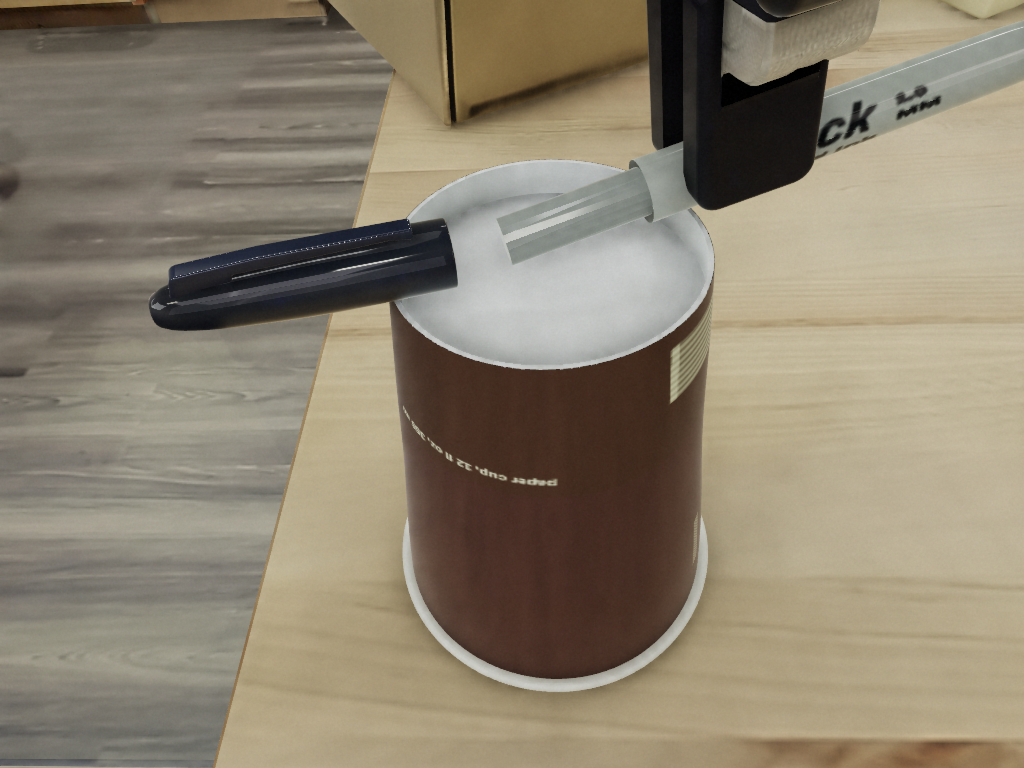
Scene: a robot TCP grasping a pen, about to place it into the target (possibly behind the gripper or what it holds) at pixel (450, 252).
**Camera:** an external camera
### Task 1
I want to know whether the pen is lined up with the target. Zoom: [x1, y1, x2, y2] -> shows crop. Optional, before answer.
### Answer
[420, 130, 700, 410]
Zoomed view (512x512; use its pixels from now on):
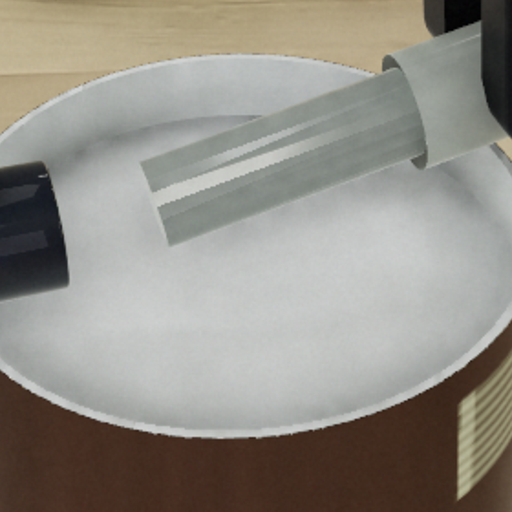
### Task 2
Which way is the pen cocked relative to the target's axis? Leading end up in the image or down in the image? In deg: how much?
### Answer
down, 9°
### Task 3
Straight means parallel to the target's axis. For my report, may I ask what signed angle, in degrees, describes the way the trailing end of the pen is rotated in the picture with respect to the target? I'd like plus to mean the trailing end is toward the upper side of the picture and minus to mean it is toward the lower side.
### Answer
+9°
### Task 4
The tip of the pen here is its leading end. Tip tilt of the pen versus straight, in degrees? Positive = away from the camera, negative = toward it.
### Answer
+6°
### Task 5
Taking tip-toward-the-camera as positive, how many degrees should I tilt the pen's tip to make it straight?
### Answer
6 degrees
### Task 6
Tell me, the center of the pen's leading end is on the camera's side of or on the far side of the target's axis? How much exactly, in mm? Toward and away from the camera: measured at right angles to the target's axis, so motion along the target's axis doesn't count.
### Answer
Unclear from this view: probably between 1.0 mm to the camera's side and 8.0 mm to the far side. I'd look again from closer, or from another side.
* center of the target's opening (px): (56, 224)
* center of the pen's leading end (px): (153, 205)
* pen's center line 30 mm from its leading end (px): (435, 101)
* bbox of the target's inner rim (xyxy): [44, 170, 68, 277]
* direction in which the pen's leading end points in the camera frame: [-0.94, 0.35, 0.00]
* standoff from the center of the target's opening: 10.2 mm
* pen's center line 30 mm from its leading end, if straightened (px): (437, 149)
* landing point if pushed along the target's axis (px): (53, 225)
